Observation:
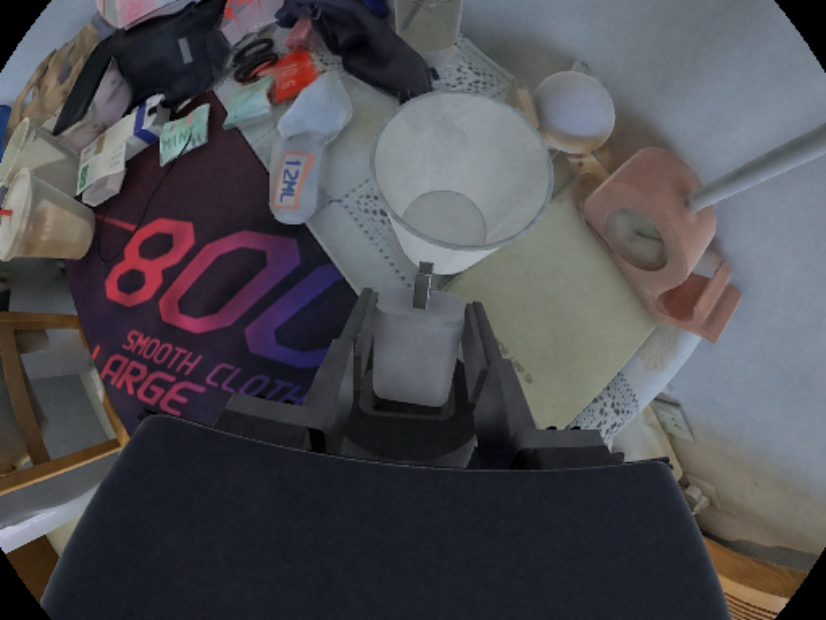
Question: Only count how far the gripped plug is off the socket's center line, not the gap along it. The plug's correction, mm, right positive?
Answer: -2 mm
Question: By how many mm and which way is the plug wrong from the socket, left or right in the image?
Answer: 2 mm right
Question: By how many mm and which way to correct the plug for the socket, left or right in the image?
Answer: 2 mm left
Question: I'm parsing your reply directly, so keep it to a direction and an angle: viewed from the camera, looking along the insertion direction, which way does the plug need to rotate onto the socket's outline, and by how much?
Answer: counterclockwise 5.1°
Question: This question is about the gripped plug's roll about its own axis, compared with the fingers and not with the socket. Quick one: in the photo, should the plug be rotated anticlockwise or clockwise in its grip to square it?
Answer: It should be rotated anticlockwise in its grip.
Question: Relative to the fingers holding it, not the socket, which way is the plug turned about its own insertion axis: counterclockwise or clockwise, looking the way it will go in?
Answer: Clockwise
